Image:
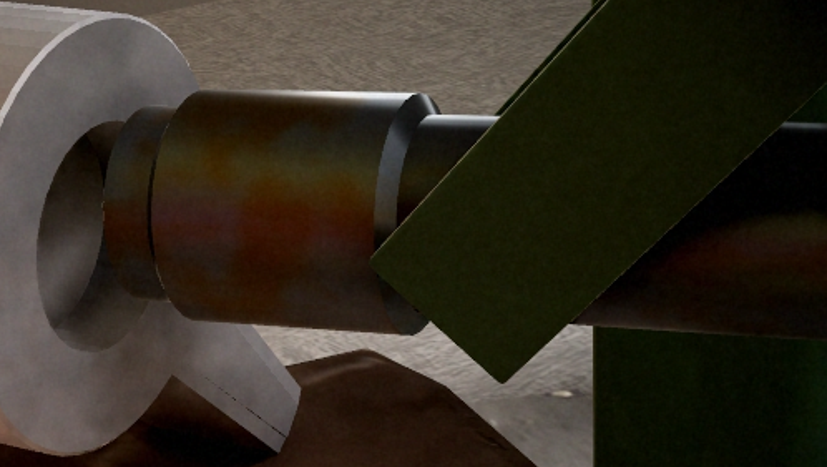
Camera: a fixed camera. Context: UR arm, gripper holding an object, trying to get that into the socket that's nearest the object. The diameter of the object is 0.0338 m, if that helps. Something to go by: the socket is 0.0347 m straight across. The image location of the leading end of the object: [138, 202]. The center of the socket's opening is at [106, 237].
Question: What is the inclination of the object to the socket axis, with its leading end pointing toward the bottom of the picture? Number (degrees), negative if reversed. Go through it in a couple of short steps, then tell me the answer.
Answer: Leading end at [138, 202]
50 mm back along its center line: [458, 216]
If it were straight, that would be at [445, 249]
The difference has a component of 35.0 px toward the top of the picture
At about 7.26 px/mm, that's 35.0 / 7.26 = 4.8 mm
Its back end leans asin(4.8 / 50) = 6° that way, so its leading end points toward the bottom of the picture
Answer: 6

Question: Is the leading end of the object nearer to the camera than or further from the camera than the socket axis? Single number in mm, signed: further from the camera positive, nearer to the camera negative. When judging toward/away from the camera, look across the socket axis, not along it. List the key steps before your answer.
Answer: Leading end at [138, 202], socket at [106, 237]
Gap along the axis ≈ 2.8 mm
Pushed straight in, it lands at [122, 200]
Its miss has a component of 10.8 px further from the camera
Scale that way ≈ 3.65 px/mm
Offset = 10.8 / 3.65 = 3.0 mm
Answer: 3.0

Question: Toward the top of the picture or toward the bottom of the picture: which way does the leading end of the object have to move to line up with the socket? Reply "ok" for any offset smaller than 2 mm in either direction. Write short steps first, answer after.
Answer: Leading end at [138, 202], socket at [106, 237]
Gap along the axis ≈ 2.8 mm
Pushed straight in, it lands at [122, 200]
Its miss has a component of 39.3 px toward the top of the picture
Scale that way ≈ 6.71 px/mm
Offset = 39.3 / 6.71 = 5.9 mm
Answer: down

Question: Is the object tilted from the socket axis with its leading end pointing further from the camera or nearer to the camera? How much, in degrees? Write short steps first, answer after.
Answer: If it were straight, the object would be seen about 58° from end-on
It's seen about 62° from end-on
Its back end leans 62 - 58 = 4° further from the camera, so its leading end points nearer to the camera
Answer: 4° nearer

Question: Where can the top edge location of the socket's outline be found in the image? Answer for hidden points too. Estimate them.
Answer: [124, 121]

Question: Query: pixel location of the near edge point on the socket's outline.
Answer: [38, 228]

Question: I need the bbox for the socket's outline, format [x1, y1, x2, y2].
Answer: [36, 121, 168, 352]

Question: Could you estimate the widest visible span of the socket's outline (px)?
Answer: 234

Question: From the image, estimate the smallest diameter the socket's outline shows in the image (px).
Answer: 128

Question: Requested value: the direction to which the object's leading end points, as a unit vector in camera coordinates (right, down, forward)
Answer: [-0.92, -0.06, 0.39]

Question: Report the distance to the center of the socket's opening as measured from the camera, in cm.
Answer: 28.1 cm

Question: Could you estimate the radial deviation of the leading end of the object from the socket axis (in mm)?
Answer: 6.6
